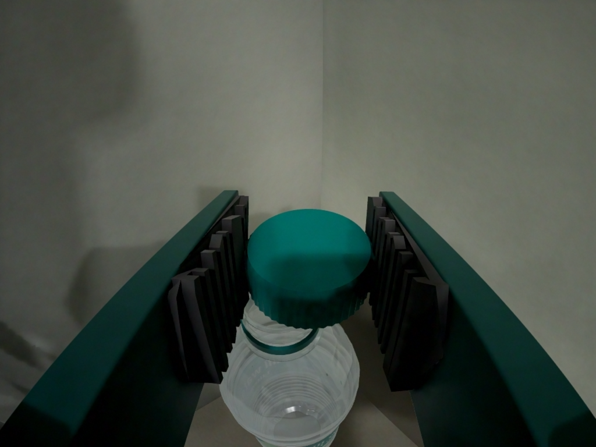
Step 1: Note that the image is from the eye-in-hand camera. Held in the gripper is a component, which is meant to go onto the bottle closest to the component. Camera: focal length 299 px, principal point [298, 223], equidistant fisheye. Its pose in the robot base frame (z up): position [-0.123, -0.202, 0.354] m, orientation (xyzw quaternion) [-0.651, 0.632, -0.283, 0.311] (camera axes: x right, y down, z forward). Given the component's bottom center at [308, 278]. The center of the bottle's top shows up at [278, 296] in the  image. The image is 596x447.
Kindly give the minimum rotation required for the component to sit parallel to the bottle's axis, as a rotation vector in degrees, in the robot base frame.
[0, -3, 0]
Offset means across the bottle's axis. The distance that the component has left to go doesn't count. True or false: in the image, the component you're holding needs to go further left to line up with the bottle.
True
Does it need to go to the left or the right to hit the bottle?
left
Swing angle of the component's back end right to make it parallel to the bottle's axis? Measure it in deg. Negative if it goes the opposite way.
-1
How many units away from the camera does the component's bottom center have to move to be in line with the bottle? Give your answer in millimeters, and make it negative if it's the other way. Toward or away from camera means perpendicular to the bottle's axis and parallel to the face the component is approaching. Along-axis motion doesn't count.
10.7
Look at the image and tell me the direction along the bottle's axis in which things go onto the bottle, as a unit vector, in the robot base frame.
[0.00, 0.00, -1.00]
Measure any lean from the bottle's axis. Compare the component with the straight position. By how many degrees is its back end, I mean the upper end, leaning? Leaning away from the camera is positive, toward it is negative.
+3°
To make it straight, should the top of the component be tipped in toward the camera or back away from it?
It should be tipped 3 degrees in toward the camera.
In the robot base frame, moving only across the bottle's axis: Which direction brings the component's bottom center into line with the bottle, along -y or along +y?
+y
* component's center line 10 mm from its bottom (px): [309, 250]
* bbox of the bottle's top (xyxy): [237, 266, 318, 332]
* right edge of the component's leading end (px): [367, 273]
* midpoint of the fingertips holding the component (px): [308, 233]
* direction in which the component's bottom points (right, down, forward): [0.02, 0.79, 0.61]
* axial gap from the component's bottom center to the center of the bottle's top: 21.9 mm
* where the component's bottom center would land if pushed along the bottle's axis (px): [308, 321]
